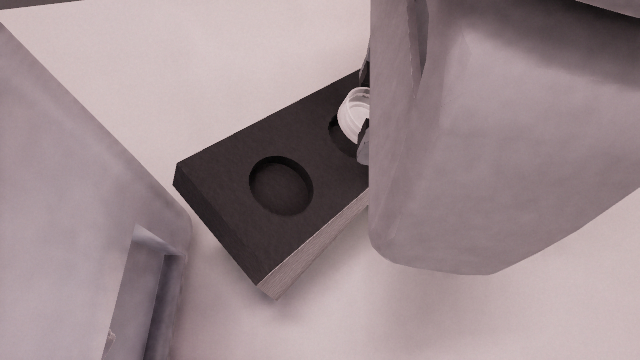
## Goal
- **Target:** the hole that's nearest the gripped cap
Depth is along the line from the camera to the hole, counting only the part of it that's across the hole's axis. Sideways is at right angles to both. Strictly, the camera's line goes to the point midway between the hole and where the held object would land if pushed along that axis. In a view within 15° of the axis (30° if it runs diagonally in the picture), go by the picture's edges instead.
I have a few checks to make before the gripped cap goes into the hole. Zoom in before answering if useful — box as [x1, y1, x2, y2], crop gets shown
[280, 60, 400, 180]
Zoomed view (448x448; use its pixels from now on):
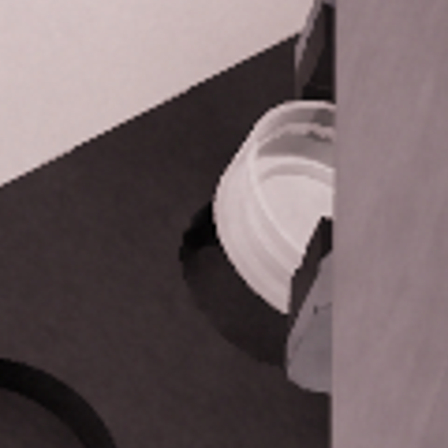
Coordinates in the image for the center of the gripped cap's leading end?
[308, 240]
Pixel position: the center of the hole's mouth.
[276, 280]
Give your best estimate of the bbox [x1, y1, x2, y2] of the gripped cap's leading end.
[212, 154, 399, 332]
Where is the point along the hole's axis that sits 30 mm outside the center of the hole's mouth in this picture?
[378, 157]
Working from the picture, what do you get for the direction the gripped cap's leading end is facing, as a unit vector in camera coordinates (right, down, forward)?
[-0.41, 0.46, 0.79]
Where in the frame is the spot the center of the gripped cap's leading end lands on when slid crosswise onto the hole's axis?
[317, 232]
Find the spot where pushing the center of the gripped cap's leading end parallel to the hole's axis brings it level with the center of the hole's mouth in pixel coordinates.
[268, 289]
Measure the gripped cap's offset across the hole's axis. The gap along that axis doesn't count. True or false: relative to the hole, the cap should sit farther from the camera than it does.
True
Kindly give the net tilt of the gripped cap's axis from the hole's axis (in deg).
1.1
